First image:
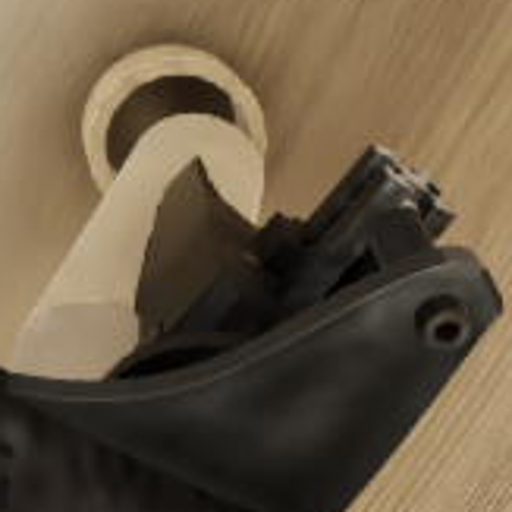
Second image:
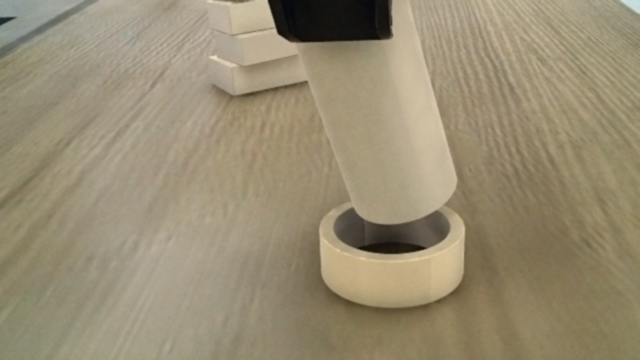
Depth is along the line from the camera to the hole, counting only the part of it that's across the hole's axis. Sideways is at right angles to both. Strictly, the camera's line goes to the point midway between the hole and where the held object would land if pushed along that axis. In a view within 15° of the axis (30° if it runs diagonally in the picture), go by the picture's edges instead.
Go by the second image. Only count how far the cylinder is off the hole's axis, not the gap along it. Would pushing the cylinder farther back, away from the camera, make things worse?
No

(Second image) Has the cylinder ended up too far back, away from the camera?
No

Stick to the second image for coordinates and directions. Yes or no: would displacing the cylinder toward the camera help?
No

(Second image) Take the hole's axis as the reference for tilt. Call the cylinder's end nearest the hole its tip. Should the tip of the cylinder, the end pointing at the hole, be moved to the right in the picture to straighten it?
No

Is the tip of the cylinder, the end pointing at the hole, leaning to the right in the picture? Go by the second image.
Yes

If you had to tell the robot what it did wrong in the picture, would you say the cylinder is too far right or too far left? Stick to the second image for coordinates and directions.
I'd say it's too far right.

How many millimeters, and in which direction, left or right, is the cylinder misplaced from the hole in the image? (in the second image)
3.7 mm, right

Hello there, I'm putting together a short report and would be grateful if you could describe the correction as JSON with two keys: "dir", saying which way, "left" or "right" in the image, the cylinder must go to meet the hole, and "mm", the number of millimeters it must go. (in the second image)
{"dir": "left", "mm": 3.7}

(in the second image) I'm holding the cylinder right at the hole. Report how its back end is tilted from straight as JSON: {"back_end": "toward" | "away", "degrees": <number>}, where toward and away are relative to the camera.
{"back_end": "toward", "degrees": 11}

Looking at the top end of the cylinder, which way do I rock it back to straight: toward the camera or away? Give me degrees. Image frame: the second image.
Away from the camera, 11°
